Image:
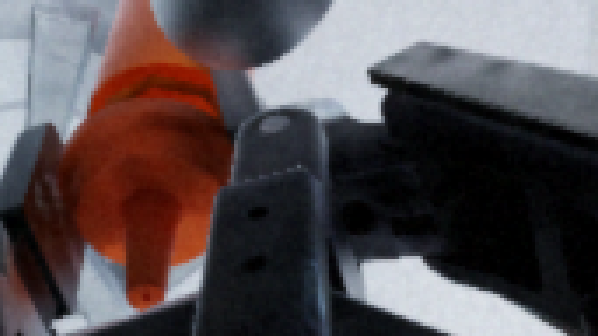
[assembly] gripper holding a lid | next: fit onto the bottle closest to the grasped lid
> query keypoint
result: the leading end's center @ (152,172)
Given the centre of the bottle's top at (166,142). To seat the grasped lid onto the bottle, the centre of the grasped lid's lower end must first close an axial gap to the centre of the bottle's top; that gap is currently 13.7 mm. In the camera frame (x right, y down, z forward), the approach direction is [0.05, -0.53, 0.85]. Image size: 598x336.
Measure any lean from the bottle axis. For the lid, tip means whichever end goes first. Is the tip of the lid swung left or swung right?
It's swung left.
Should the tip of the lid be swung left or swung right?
It should be swung right.
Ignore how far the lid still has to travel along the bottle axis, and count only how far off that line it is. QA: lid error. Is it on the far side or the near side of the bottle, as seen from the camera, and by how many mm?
Near side, 2.8 mm
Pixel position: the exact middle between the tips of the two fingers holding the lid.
(144,134)
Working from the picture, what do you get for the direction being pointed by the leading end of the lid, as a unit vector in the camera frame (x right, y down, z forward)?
[-0.04, -0.53, 0.85]
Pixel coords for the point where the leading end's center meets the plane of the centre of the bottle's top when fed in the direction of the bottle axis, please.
(157,130)
